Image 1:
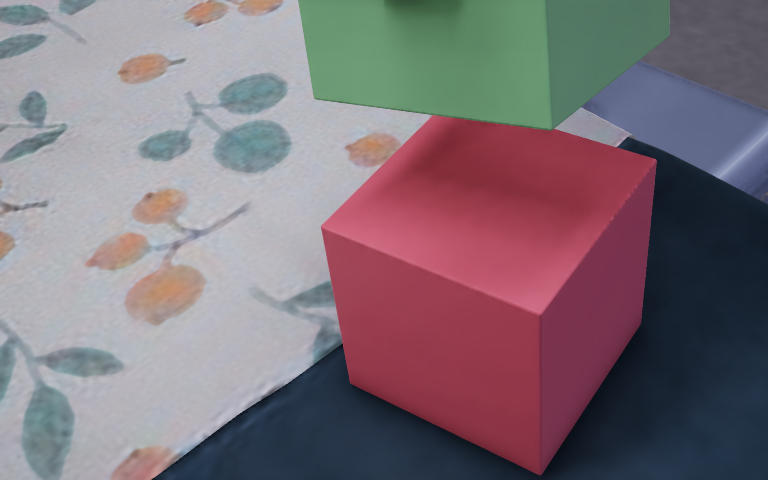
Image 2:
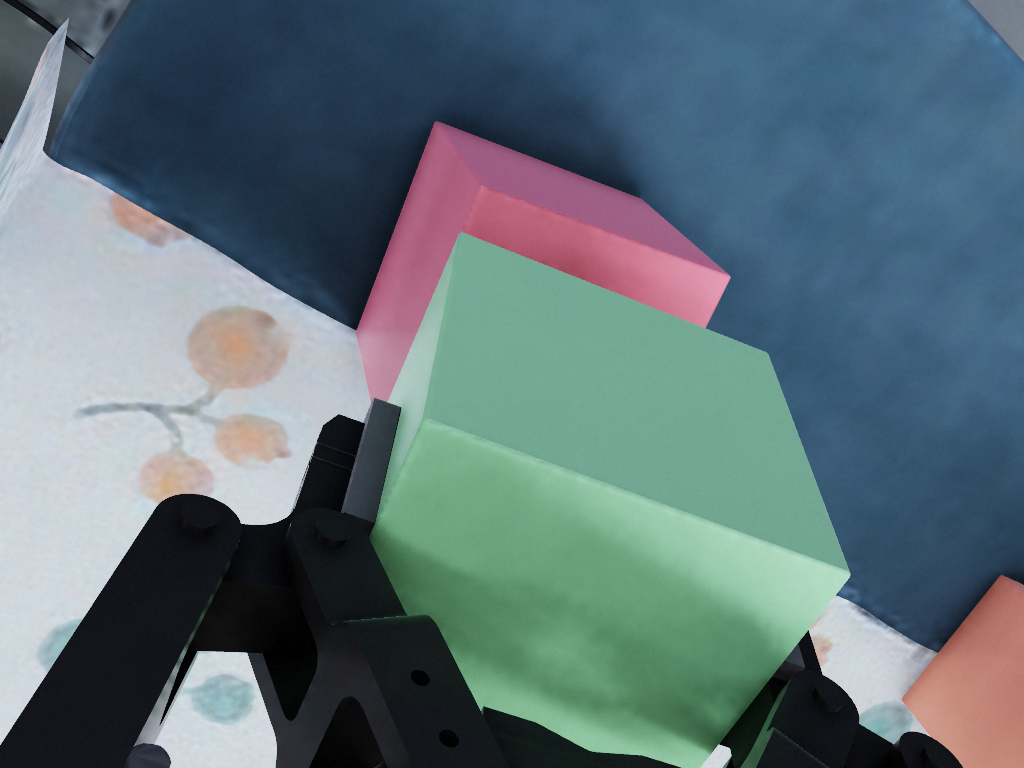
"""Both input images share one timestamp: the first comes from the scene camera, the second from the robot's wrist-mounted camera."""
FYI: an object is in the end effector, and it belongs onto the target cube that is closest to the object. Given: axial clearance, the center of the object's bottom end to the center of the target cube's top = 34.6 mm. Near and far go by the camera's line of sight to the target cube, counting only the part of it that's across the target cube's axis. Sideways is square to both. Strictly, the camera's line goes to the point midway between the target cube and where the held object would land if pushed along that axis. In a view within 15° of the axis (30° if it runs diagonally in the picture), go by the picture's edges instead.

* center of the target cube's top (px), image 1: (490, 191)
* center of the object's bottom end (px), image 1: (494, 68)
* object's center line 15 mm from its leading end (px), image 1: (489, 13)
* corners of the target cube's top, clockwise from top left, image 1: (317, 226), (450, 95), (659, 158), (541, 316)
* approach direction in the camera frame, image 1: [0.10, 0.73, 0.67]
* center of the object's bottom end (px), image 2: (549, 424)
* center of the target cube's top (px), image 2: (555, 359)
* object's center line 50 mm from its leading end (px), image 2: (548, 577)
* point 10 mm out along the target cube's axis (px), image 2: (565, 376)
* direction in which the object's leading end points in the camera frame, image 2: [0.03, -0.51, 0.86]
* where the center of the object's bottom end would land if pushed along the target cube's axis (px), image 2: (515, 360)
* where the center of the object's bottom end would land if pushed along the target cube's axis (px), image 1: (497, 168)
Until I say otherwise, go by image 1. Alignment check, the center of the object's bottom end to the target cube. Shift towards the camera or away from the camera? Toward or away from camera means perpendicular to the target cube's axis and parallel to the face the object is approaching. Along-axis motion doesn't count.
towards
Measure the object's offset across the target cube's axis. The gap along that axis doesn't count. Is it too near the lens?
No
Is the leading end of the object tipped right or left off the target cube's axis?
right
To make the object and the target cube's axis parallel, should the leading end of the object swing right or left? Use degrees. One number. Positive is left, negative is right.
3
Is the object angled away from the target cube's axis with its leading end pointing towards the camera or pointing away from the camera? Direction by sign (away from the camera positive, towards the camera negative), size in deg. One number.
-15
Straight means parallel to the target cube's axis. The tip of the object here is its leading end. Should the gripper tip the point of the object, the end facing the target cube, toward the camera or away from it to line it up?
Away from it
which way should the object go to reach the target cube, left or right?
left
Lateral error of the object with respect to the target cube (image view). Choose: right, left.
Right
